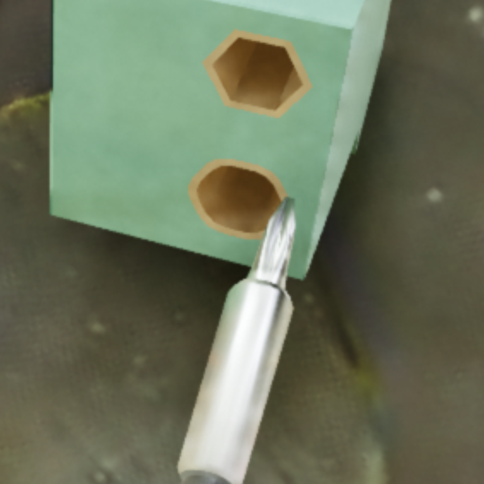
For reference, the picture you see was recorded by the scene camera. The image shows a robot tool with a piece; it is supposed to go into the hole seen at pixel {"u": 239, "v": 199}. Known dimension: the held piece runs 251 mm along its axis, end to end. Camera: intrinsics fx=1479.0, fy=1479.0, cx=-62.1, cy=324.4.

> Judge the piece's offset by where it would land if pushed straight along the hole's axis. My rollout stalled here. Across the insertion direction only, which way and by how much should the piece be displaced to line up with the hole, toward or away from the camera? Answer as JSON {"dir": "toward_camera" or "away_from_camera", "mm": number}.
{"dir": "away_from_camera", "mm": 6.8}

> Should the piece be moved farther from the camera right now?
Yes

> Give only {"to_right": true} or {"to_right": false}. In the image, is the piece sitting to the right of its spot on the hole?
{"to_right": true}

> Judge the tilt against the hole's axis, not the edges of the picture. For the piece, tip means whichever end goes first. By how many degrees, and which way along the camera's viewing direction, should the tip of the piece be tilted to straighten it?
13° away from the camera

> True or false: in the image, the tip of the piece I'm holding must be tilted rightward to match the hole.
True
